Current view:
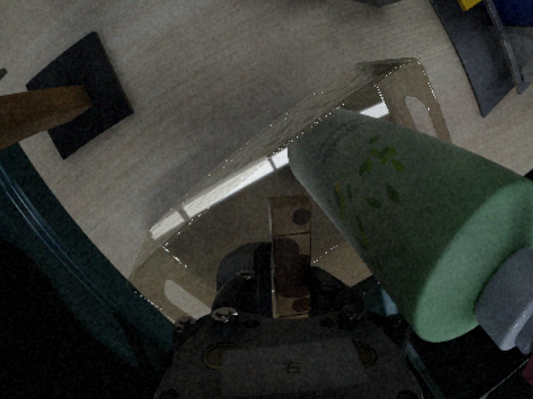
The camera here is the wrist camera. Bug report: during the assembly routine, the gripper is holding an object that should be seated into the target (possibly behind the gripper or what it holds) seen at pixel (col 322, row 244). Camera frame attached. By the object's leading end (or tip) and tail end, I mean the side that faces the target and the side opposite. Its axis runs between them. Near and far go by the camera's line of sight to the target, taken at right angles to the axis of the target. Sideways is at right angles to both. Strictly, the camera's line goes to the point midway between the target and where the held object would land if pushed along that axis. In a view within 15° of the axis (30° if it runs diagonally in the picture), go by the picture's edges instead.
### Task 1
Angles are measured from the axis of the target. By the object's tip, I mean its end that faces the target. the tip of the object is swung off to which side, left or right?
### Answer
right
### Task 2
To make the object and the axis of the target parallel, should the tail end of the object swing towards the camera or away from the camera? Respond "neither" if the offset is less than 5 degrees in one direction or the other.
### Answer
neither
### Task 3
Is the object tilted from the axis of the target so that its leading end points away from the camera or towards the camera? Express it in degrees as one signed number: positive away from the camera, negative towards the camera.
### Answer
+2
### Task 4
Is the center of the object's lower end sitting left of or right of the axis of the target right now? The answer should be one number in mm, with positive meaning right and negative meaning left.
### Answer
-27.1
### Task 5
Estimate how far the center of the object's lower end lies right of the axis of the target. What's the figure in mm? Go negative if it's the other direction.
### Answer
-27.1
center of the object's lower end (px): [288, 263]
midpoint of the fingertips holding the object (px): [292, 274]
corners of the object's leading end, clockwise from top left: [267, 196], [305, 193], [303, 312], [275, 316]
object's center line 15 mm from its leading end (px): [292, 277]
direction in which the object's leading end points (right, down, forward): [-0.15, -0.50, 0.86]
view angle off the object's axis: 37 degrees
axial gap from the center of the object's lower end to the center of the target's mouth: 15.0 mm
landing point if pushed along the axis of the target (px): [283, 250]
